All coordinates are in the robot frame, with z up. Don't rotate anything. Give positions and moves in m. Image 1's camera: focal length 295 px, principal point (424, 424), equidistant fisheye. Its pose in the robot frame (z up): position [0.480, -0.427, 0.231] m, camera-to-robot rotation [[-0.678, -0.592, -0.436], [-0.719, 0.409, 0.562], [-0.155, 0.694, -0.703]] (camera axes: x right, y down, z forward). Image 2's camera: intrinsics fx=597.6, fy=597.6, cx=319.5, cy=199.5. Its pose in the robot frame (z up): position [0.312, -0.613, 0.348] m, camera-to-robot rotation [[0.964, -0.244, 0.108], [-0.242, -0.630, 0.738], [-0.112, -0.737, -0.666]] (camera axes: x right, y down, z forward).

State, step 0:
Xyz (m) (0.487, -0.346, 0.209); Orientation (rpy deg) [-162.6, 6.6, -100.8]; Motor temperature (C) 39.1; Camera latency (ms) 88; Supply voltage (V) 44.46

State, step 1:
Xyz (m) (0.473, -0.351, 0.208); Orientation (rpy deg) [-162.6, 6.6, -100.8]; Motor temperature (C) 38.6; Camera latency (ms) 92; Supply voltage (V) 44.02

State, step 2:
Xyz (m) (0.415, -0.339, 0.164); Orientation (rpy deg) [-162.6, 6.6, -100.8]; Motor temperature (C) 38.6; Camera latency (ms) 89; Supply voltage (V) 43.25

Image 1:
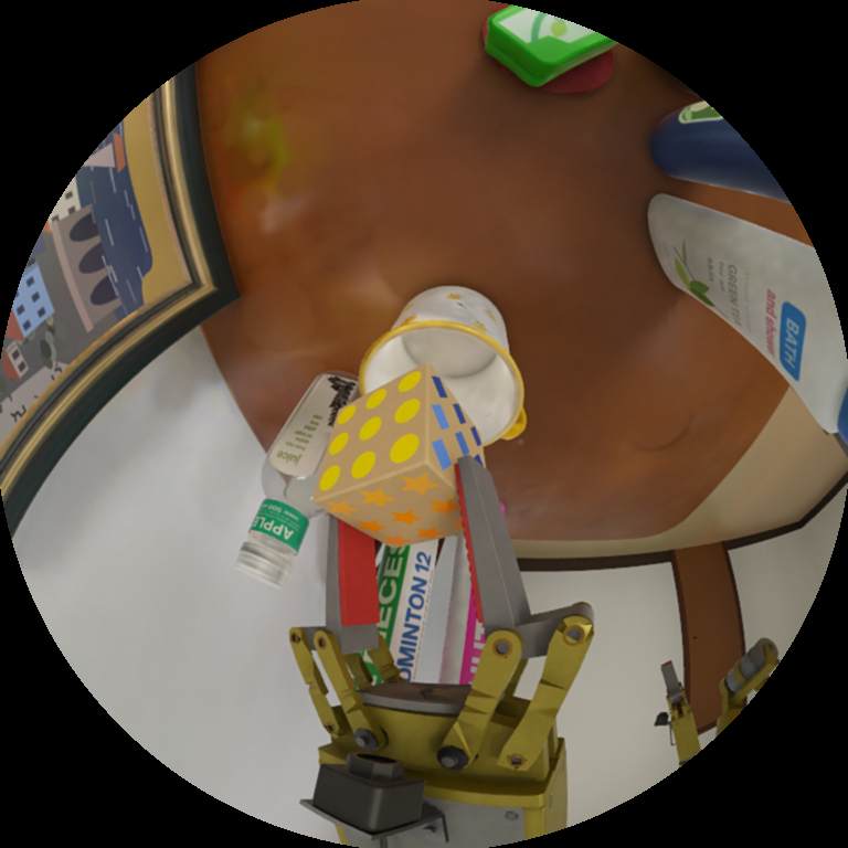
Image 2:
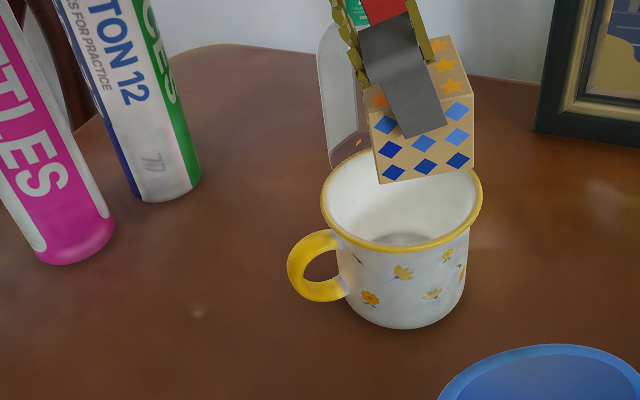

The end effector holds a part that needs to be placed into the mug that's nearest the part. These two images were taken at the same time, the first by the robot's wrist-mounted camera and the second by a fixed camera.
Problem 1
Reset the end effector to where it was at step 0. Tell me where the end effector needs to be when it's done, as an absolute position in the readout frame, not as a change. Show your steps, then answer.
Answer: Now at (0.415, -0.339, 0.164)
Move by (0.072, -0.007, 0.045)
x: 0.415 + 0.072 = 0.487
y: -0.339 - 0.007 = -0.346
z: 0.164 + 0.045 = 0.209
Final answer: (0.487, -0.346, 0.209)
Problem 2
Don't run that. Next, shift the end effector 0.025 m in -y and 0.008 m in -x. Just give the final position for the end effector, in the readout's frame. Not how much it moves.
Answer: (0.407, -0.364, 0.164)
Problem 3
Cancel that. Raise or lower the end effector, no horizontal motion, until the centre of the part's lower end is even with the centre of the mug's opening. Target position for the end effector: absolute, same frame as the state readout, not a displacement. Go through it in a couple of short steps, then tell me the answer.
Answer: Now at (0.415, -0.339, 0.164)
Move by (0.000, 0.000, -0.030)
x: 0.415 + 0.000 = 0.415
y: -0.339 + 0.000 = -0.339
z: 0.164 - 0.030 = 0.134
Final answer: (0.415, -0.339, 0.134)
